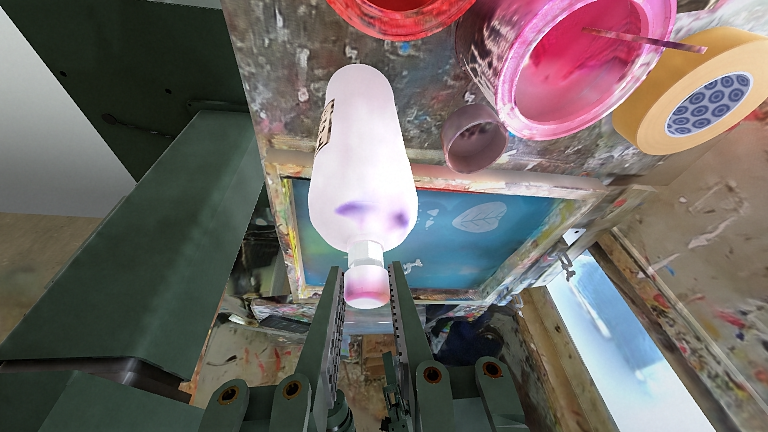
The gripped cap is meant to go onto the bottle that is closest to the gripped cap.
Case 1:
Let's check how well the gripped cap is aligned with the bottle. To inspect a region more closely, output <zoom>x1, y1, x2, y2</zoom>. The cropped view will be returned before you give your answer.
<zoom>320, 230, 420, 330</zoom>
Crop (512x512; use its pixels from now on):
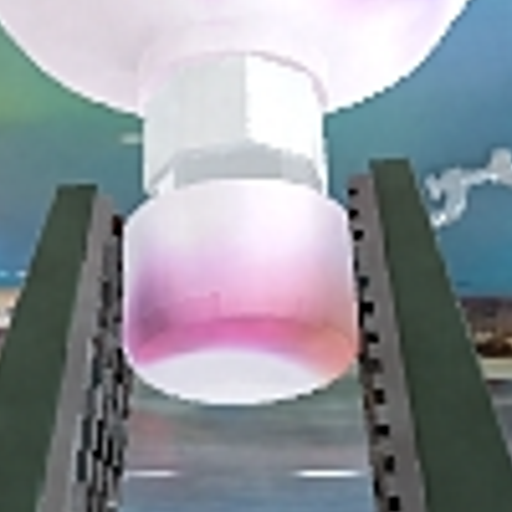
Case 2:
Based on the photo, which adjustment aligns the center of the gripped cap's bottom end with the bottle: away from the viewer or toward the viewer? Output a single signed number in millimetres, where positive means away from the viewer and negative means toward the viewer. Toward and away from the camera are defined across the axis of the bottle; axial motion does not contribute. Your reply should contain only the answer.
-2
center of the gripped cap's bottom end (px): (239, 236)
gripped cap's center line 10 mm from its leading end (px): (242, 313)
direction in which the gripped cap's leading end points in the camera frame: [-0.08, -0.74, 0.66]
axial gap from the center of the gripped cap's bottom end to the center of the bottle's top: 5 mm
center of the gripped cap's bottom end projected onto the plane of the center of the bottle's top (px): (238, 196)
